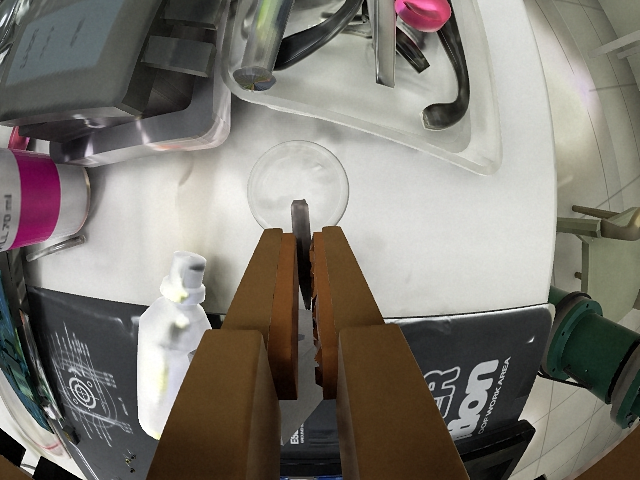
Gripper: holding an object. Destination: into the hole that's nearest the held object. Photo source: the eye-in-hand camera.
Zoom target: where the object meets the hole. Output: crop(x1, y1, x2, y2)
crop(150, 160, 470, 480)
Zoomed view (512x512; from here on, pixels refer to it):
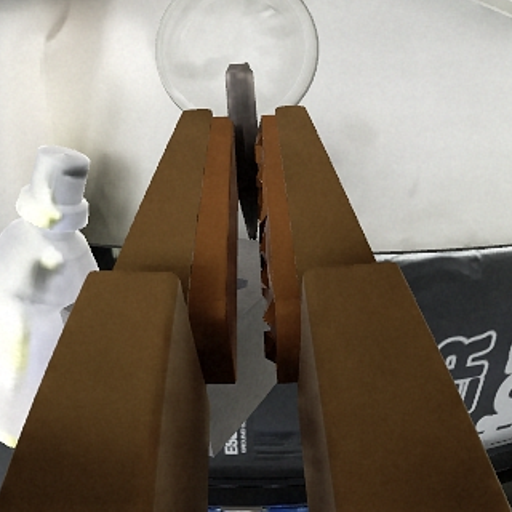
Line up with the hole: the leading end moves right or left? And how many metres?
Left, 0.0040 m
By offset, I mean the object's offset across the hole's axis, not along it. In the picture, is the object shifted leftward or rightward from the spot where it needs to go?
It's shifted rightward.
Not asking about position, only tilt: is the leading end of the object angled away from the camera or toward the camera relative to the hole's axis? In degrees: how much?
Away, 5°
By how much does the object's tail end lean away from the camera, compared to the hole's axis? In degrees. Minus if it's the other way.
-5
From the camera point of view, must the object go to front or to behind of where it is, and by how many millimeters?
To behind, 13.8 mm
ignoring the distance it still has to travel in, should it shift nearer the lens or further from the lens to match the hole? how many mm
further from the lens, 13.8 mm
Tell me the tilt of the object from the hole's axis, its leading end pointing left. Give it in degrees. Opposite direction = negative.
0
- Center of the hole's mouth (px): (234, 284)
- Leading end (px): (253, 237)
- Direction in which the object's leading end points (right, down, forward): [0.06, 0.97, 0.23]
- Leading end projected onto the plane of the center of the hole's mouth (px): (261, 319)
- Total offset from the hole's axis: 0.0144 m
